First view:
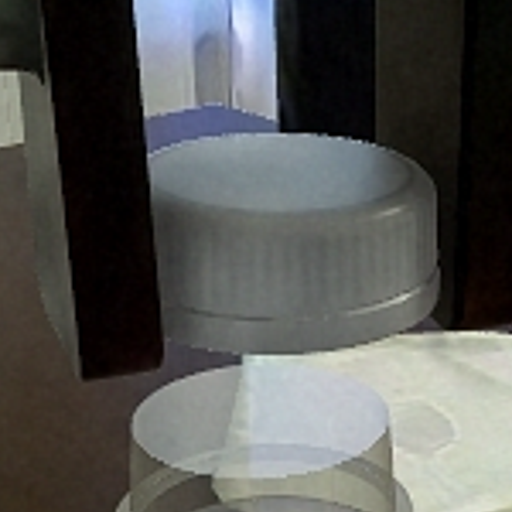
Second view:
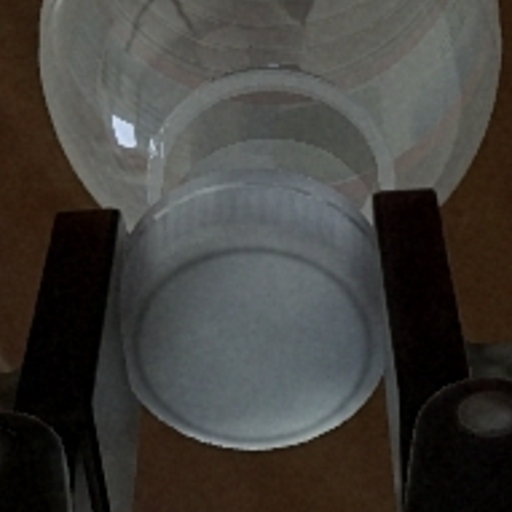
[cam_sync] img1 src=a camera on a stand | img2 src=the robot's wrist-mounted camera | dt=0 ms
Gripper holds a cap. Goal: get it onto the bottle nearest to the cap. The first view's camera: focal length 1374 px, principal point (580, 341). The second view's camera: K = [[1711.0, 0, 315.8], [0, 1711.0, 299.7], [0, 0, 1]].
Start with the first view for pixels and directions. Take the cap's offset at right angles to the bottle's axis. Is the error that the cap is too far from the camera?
No
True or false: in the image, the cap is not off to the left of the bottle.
True
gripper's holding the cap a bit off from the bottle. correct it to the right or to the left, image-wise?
to the left
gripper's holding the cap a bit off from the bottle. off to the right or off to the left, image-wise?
to the right
